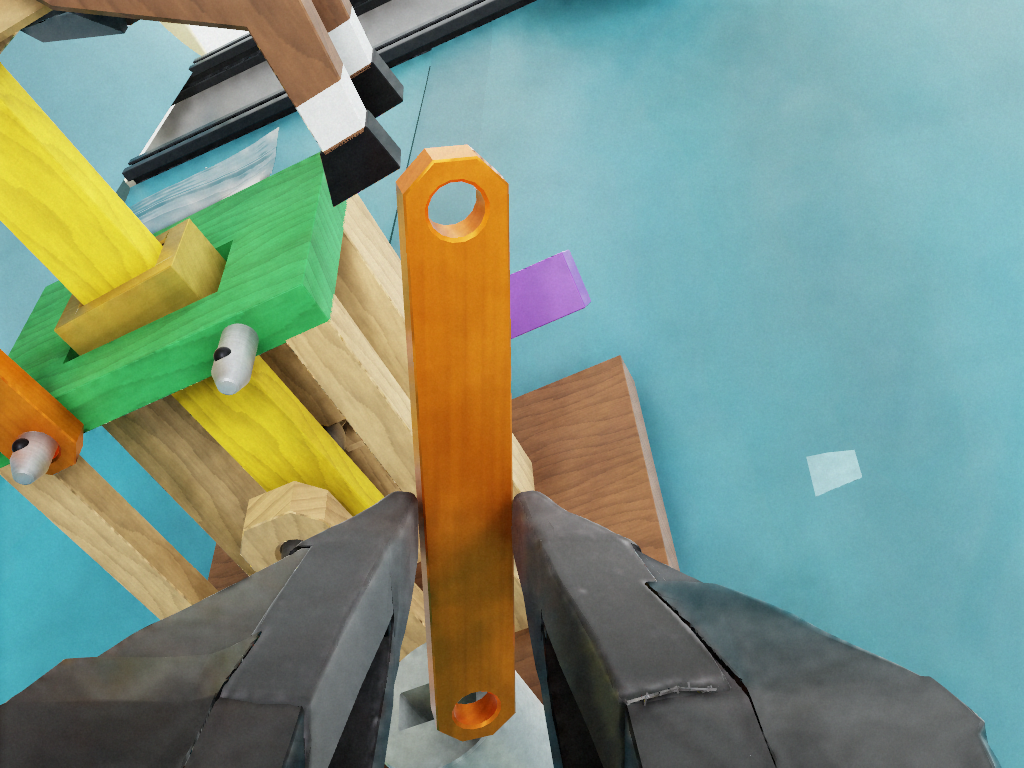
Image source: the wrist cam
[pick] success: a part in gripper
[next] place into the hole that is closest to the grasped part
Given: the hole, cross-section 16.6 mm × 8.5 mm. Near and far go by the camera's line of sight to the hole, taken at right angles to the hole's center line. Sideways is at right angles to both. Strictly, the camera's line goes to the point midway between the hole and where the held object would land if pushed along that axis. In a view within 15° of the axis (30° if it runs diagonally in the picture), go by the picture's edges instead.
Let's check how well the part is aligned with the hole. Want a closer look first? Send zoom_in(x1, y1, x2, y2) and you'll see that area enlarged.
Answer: zoom_in(210, 268, 710, 768)
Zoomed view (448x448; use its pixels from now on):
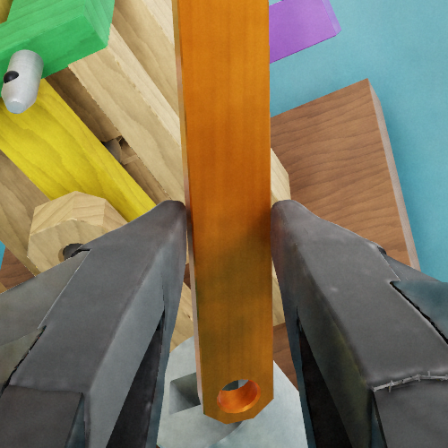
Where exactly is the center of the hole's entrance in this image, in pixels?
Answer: [203, 386]
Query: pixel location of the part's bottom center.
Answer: [236, 411]
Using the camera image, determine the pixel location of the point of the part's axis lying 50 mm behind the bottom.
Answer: [227, 203]
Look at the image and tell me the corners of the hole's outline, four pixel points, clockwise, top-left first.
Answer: [169, 380], [237, 357], [238, 392], [168, 415]
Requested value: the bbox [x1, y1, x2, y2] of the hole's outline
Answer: [168, 357, 238, 415]
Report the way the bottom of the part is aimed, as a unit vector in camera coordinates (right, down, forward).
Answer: [0.01, 0.87, 0.49]
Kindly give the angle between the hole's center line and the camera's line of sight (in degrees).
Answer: 44°
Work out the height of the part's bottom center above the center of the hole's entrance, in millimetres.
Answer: 3.6 mm
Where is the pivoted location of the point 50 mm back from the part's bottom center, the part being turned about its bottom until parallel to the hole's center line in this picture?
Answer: [101, 259]
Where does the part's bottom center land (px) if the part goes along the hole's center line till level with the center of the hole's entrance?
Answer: [244, 420]
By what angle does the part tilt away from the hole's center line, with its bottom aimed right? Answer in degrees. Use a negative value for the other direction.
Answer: -26
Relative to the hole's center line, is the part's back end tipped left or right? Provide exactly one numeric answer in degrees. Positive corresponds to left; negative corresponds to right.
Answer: -26
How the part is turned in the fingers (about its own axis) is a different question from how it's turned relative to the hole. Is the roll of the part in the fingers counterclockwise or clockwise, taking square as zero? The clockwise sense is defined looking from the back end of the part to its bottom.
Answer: Counterclockwise
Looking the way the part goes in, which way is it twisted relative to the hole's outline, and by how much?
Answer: Counterclockwise, 15°
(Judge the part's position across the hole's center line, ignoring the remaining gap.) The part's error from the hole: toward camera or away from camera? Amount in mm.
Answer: Toward camera, 14.6 mm.
